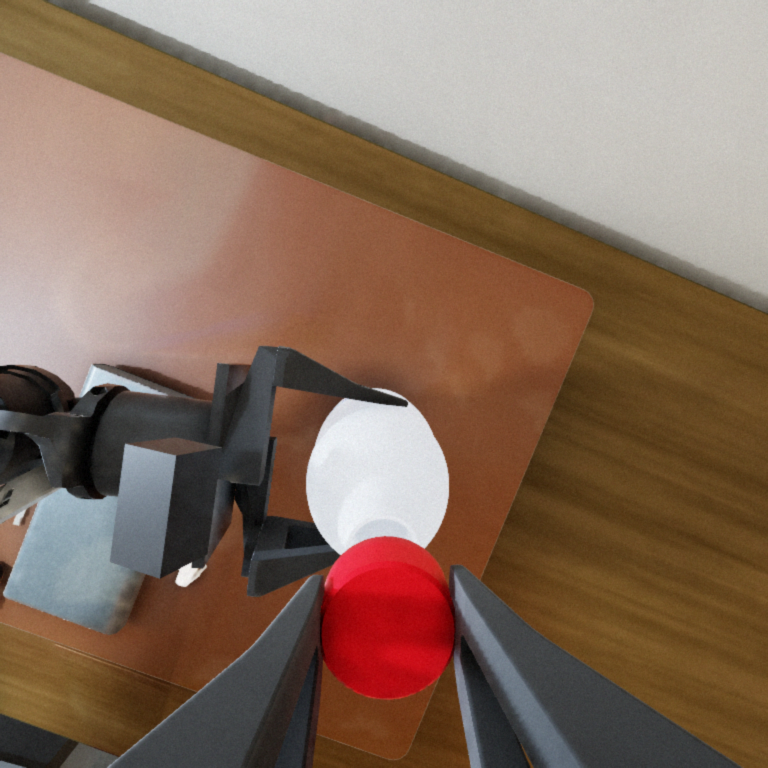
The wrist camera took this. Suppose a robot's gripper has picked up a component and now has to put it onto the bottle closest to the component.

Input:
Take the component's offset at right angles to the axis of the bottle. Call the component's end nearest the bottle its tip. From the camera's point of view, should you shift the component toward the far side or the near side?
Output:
The far side
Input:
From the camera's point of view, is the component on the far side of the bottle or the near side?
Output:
The near side
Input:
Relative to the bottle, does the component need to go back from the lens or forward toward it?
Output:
Back from the lens, 3.1 mm.
